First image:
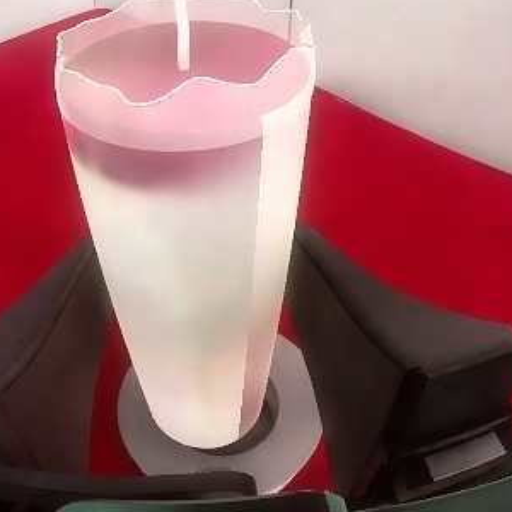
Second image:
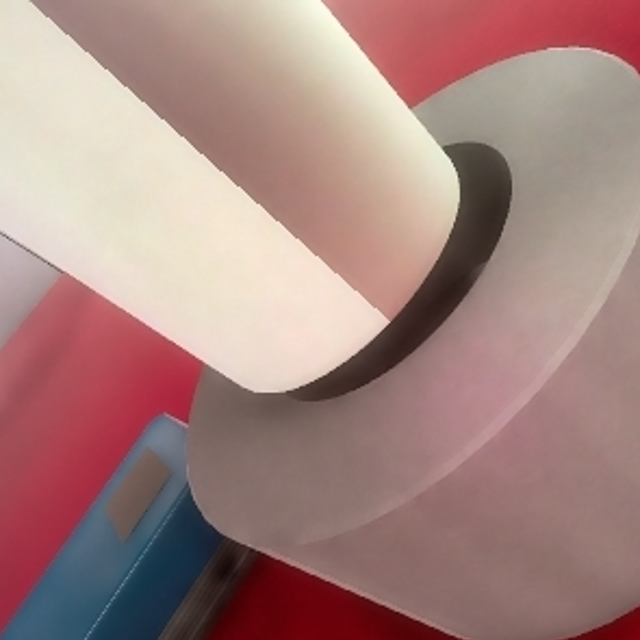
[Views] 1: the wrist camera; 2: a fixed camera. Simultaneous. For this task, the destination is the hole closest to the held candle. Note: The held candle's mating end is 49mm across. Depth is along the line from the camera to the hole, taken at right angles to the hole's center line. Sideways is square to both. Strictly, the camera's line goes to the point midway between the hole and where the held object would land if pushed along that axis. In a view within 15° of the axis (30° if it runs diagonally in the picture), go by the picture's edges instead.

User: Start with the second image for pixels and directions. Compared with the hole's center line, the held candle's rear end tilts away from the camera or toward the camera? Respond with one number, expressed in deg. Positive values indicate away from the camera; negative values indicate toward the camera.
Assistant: +1.4
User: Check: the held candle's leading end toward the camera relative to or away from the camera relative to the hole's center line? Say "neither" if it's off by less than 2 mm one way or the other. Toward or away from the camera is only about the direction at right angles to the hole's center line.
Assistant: Away
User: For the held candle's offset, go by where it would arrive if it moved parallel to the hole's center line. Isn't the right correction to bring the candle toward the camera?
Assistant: Yes
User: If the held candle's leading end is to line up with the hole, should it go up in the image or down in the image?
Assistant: Up
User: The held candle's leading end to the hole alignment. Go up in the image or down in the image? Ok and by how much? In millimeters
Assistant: Up, 4.5 mm
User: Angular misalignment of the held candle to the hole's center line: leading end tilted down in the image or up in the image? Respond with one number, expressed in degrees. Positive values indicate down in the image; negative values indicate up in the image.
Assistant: +0.7
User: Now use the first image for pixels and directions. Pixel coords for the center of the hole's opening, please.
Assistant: [221, 403]
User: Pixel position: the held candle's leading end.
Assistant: [205, 398]
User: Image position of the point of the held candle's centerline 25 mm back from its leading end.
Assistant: [204, 376]
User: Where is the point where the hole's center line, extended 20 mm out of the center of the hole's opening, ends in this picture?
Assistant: [222, 388]
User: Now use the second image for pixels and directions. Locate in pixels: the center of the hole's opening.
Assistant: [377, 263]
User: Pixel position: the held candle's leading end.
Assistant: [343, 271]
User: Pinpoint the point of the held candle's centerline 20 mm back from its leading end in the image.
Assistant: [243, 180]
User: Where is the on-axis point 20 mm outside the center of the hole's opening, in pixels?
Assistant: [277, 169]
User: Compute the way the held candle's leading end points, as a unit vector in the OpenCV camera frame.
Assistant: [0.59, 0.53, 0.61]
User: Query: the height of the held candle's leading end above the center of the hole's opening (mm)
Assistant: 0.8 mm
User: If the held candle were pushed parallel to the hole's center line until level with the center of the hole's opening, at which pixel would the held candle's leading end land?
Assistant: [347, 274]
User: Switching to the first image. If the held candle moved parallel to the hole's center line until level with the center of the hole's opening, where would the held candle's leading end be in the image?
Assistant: [205, 399]
